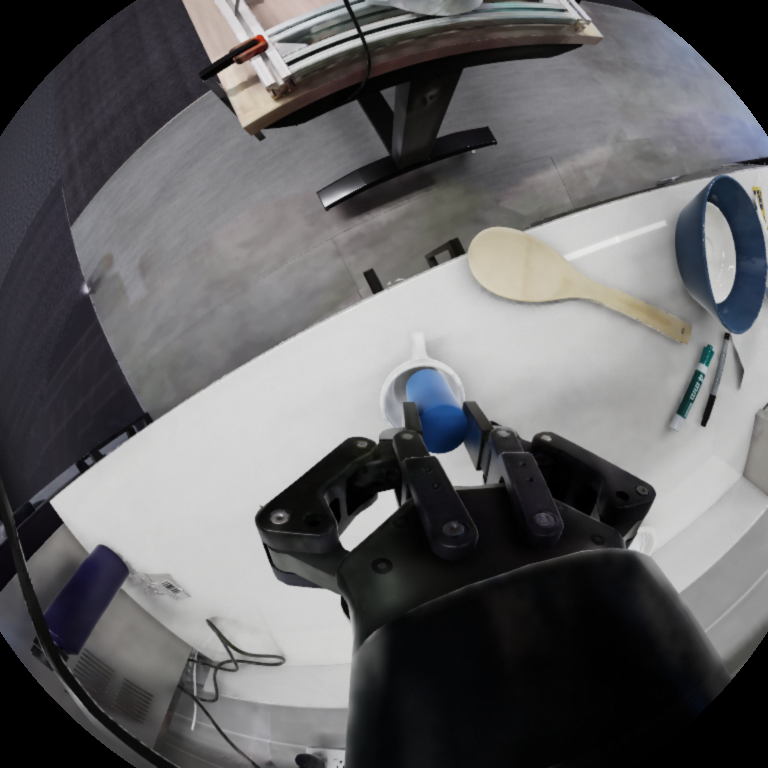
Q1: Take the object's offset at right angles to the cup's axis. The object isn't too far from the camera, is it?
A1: No, it isn't.
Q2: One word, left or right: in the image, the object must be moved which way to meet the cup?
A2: left
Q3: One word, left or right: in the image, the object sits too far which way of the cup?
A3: right
